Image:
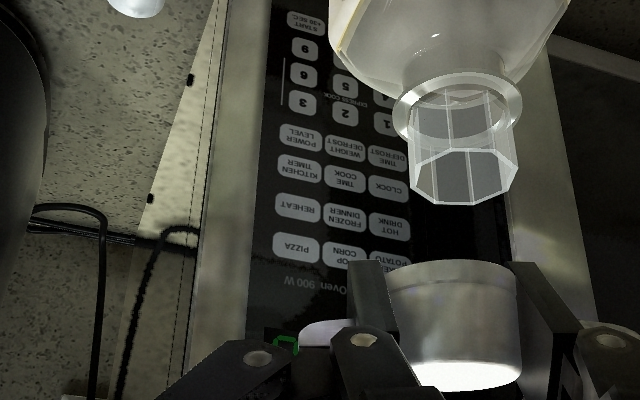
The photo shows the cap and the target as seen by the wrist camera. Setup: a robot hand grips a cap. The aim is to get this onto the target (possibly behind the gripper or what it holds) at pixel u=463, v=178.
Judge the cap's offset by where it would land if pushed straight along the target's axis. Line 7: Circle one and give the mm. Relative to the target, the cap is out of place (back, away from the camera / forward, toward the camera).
Back, away from the camera, 2 mm
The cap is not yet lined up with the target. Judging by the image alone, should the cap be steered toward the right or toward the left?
Toward the right
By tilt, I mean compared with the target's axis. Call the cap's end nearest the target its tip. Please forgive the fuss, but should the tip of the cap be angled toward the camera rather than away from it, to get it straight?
No
